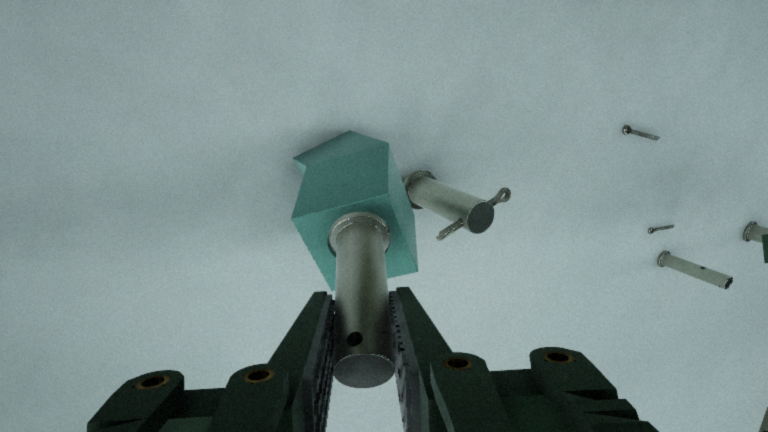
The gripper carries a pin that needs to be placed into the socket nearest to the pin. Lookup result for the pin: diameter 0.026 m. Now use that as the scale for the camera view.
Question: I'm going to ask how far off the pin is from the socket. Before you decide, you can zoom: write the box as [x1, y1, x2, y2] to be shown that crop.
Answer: [230, 132, 530, 432]
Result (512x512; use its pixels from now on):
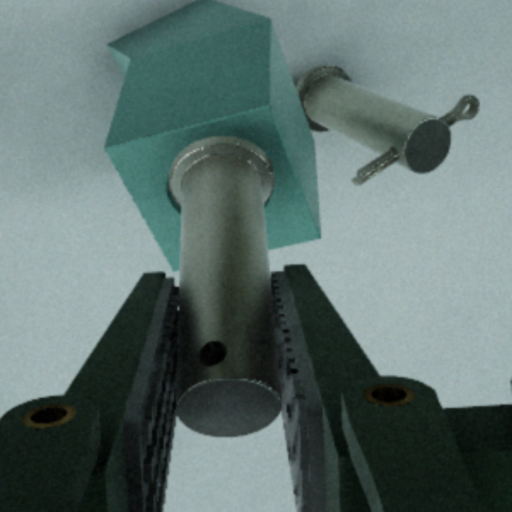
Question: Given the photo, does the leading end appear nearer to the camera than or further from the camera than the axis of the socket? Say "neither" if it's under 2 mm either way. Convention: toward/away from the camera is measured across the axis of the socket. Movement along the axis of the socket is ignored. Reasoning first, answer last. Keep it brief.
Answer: Leading end at (221,176), socket at (218,190)
Gap along the axis ≈ 9.5 mm
Pushed straight in, it lands at (223,152)
Its miss has a component of 37.4 px nearer to the camera
Scale that way ≈ 2.94 px/mm
Offset = 37.4 / 2.94 = 12.7 mm
=> Nearer
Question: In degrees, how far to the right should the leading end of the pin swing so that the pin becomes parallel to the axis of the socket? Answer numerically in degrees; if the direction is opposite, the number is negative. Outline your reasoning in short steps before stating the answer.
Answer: Leading end at (221,176)
50 mm back along its center line: (227,339)
If it were straight, that would be at (207,336)
The difference has a component of 19.7 px to the right
At about 5.06 px/mm, that's 19.7 / 5.06 = 3.9 mm
Its rear end leans asin(3.9 / 50) = 4° that way, so its leading end points to the left
=> 4
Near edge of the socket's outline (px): (222,148)
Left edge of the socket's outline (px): (166,185)
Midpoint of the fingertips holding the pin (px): (227,326)
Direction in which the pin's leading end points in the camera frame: [-0.06, -0.61, 0.79]
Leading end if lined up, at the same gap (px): (216,213)
